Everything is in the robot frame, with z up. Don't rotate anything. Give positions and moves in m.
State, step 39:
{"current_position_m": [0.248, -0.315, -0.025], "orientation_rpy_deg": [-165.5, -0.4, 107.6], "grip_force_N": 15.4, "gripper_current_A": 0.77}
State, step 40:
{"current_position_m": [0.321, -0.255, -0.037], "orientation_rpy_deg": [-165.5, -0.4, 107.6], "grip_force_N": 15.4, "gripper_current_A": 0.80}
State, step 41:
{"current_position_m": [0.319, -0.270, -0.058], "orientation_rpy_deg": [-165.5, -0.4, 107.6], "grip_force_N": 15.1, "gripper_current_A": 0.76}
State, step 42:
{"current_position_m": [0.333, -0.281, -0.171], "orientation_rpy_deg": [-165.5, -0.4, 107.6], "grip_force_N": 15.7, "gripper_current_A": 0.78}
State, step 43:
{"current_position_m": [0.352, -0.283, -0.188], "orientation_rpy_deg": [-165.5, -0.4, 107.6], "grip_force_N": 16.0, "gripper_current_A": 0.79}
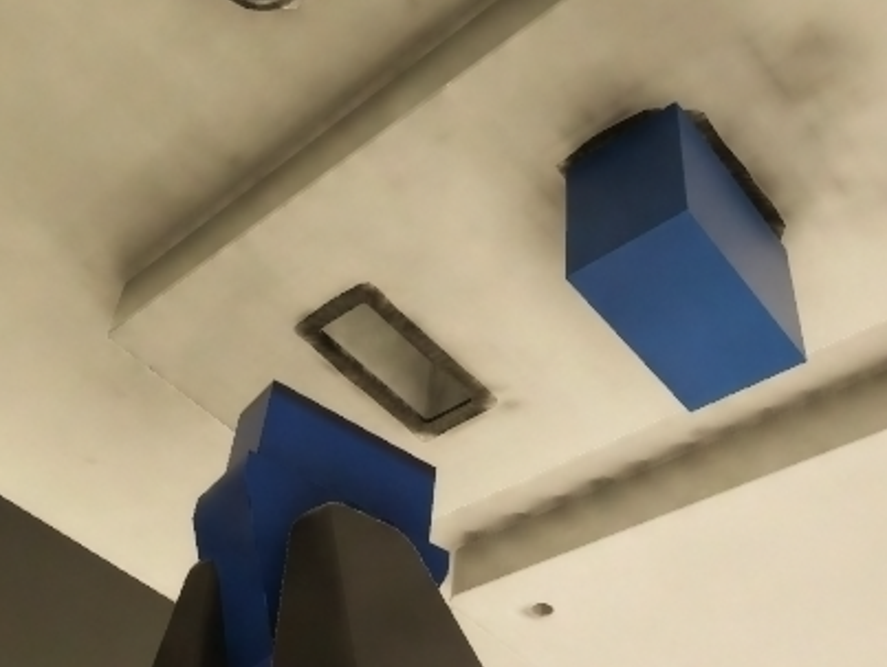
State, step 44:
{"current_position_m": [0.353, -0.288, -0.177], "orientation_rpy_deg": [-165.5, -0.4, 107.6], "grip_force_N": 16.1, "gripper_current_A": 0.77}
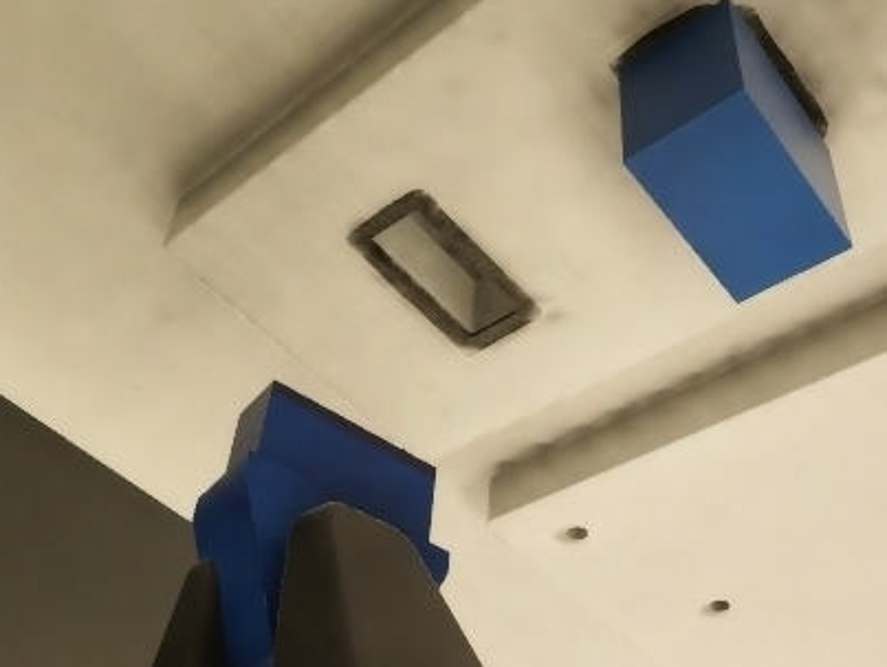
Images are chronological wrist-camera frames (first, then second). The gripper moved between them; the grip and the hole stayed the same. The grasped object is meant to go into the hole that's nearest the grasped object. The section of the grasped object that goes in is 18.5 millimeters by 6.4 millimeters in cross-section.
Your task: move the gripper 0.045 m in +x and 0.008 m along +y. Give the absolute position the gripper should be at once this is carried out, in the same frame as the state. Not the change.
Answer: [0.398, -0.280, -0.177]
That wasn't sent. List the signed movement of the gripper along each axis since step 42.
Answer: [0.020, -0.007, -0.006]
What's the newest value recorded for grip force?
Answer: 16.1 N
